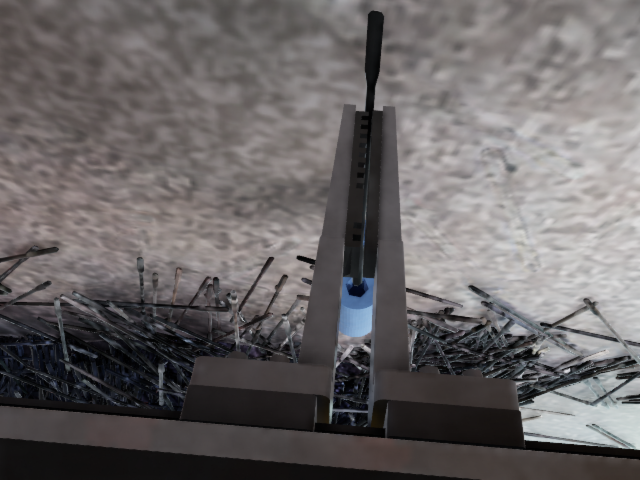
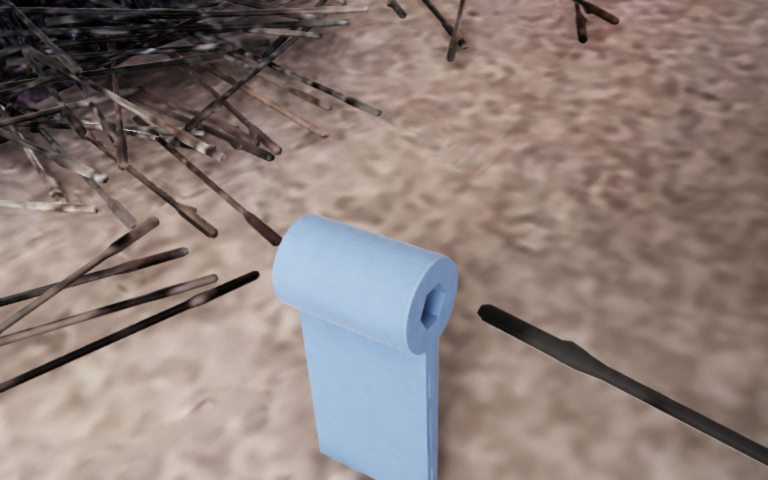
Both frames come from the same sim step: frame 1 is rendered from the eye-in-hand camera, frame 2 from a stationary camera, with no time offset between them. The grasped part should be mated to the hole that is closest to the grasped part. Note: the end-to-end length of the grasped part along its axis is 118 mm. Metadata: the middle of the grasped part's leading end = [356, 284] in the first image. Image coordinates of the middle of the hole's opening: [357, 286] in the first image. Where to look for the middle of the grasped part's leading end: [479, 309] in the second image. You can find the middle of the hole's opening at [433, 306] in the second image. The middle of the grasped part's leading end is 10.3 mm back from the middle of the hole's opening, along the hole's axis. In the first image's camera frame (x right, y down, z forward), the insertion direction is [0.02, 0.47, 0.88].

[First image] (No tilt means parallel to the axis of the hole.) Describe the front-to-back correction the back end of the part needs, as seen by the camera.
Leaning toward the camera

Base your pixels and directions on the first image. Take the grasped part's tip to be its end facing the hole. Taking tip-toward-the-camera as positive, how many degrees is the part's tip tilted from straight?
12 degrees

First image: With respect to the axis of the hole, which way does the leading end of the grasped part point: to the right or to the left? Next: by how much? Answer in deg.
0°

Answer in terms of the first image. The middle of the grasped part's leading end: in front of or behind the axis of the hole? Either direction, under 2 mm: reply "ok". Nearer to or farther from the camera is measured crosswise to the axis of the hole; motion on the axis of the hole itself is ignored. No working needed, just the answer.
in front

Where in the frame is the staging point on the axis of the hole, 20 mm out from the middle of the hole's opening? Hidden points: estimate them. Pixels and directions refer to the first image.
[358, 265]

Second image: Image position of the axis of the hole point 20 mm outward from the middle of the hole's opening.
[526, 340]

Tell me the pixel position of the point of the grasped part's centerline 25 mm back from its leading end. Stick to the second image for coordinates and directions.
[603, 373]

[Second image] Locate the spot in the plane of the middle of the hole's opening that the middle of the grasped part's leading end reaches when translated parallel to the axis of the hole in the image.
[432, 292]

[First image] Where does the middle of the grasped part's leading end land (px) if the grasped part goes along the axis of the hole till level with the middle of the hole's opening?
[355, 294]

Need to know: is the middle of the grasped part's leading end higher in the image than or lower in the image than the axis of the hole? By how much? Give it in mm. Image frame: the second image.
2.5 mm higher

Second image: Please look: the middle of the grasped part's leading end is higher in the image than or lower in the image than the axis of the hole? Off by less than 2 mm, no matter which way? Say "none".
higher
